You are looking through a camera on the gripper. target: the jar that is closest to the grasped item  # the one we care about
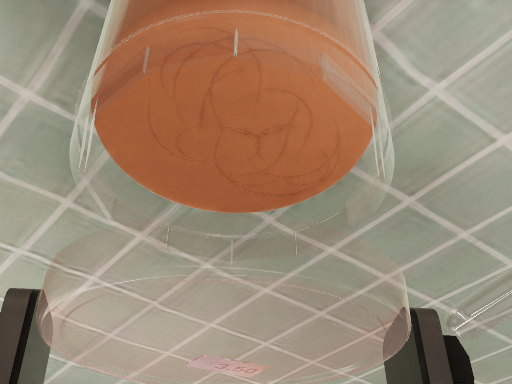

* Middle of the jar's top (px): x=232, y=178
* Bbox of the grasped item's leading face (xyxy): [43, 212, 405, 354]
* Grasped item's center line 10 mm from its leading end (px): x=225, y=342
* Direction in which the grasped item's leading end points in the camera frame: [0.00, -0.85, 0.53]
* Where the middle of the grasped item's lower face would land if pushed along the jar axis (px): x=229, y=213
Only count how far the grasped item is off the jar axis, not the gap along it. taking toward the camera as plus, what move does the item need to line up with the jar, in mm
+14 mm
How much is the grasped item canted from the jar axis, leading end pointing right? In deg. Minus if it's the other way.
0
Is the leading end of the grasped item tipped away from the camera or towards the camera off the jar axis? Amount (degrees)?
Towards, 8 degrees
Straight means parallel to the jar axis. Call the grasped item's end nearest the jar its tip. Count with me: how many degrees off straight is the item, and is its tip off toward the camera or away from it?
8 degrees, toward the camera.
